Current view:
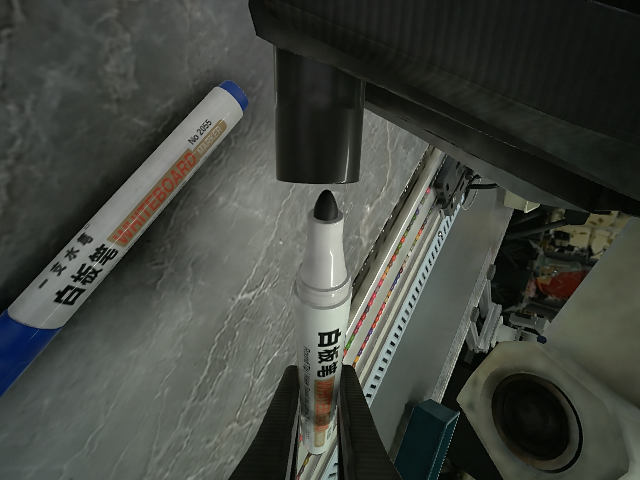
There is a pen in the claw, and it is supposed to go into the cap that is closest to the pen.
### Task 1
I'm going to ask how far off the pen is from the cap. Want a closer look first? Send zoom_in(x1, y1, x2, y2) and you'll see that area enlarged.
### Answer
zoom_in(220, 130, 420, 330)
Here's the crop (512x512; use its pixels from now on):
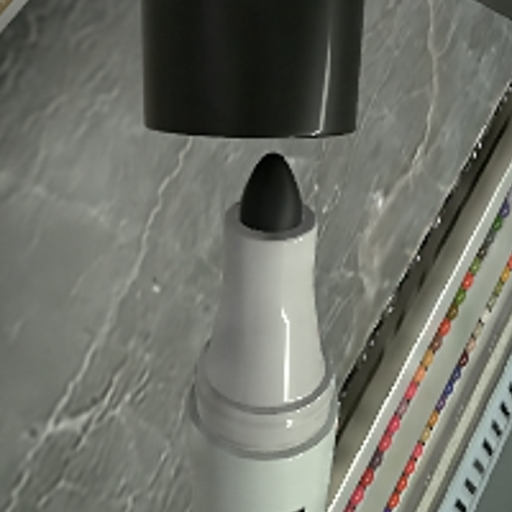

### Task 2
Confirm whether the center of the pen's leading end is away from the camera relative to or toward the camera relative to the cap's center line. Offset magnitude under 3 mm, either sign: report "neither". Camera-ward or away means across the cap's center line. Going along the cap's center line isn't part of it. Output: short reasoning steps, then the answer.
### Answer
Leading end at (273, 153), cap at (250, 128)
Gap along the axis ≈ 1.6 mm
Pushed straight in, it lands at (274, 128)
Its miss has a component of 0.2 px away from the camera
Scale that way ≈ 1.31 px/mm
Offset = 0.2 / 1.31 = 0.2 mm
=> neither

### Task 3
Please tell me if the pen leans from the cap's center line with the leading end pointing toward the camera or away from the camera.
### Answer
Toward

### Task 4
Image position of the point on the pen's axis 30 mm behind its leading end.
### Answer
(261, 445)

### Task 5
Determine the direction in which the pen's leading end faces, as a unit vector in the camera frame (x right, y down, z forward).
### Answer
[0.02, -0.82, -0.58]

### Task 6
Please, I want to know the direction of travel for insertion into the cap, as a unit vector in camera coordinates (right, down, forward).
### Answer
[0.02, -0.95, -0.32]

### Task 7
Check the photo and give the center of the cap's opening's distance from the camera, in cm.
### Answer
4.3 cm
